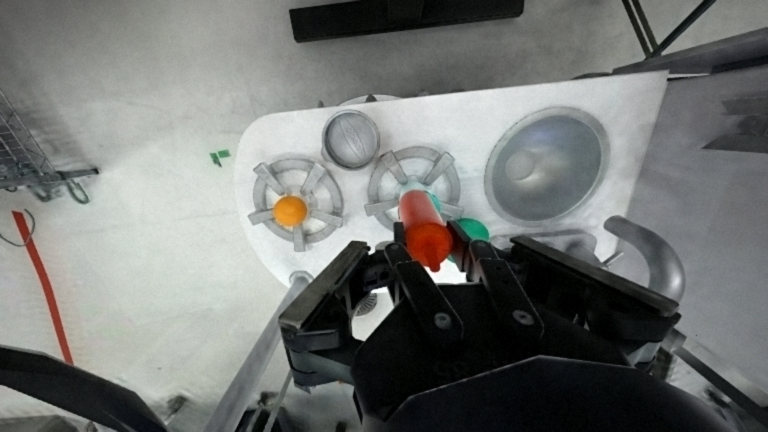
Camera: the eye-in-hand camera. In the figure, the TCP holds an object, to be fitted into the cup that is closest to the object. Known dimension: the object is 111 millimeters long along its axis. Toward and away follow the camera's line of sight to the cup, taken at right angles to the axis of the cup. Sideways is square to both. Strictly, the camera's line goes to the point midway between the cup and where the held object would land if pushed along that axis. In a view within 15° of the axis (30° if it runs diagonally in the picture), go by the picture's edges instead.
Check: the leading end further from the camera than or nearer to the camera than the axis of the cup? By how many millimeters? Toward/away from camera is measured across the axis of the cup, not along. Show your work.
Leading end at [415, 205], cup at [419, 211]
Gap along the axis ≈ 14.7 mm
Pushed straight in, it lands at [413, 201]
Its miss has a component of 11.5 px nearer to the camera
Scale that way ≈ 0.84 px/mm
Offset = 11.5 / 0.84 = 13.7 mm
Answer: Nearer, 13.7 mm
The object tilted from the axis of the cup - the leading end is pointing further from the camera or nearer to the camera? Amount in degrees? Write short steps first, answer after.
If it were straight, the object would be seen about 19° from end-on
It's seen about 20° from end-on
Its rear end leans 20 - 19 = 1° further from the camera, so its leading end points nearer to the camera
Answer: Nearer, 1 degree
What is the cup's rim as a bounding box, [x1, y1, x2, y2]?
[399, 191, 439, 229]
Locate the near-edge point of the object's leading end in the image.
[410, 190]
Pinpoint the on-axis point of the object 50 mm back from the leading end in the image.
[421, 224]
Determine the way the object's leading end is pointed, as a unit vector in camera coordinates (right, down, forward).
[0.03, -0.37, 0.93]
